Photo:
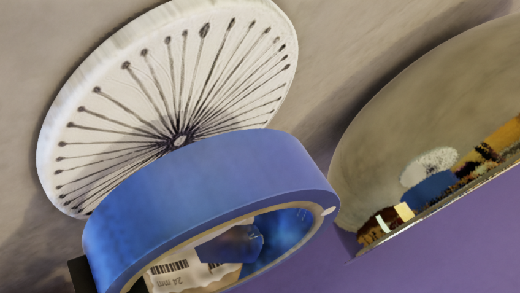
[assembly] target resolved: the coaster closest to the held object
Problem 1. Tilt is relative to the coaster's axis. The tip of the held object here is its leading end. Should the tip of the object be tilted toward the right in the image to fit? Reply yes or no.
no
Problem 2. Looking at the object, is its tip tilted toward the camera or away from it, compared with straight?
away
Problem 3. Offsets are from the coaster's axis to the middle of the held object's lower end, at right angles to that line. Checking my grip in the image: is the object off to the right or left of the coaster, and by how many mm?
Left, 10.1 mm
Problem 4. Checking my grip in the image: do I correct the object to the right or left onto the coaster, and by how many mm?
Right, 10.1 mm
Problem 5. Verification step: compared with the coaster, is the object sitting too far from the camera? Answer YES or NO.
YES
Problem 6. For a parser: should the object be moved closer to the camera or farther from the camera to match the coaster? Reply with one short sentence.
It should be moved closer to the camera.
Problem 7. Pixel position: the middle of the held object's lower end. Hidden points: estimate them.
x=196, y=213
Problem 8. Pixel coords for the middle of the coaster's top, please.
x=179, y=141
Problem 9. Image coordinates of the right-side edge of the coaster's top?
x=300, y=57
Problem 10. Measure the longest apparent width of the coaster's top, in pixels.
301 px
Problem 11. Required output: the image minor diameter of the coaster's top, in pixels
154 px
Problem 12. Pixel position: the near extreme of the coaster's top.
x=126, y=47
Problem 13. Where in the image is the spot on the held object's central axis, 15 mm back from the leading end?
x=211, y=245
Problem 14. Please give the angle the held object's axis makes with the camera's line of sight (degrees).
66°
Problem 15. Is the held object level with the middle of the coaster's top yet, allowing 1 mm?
no
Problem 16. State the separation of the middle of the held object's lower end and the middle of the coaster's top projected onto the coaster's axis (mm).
21.0 mm
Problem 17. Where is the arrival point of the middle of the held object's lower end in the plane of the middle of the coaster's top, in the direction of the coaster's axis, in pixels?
x=170, y=174
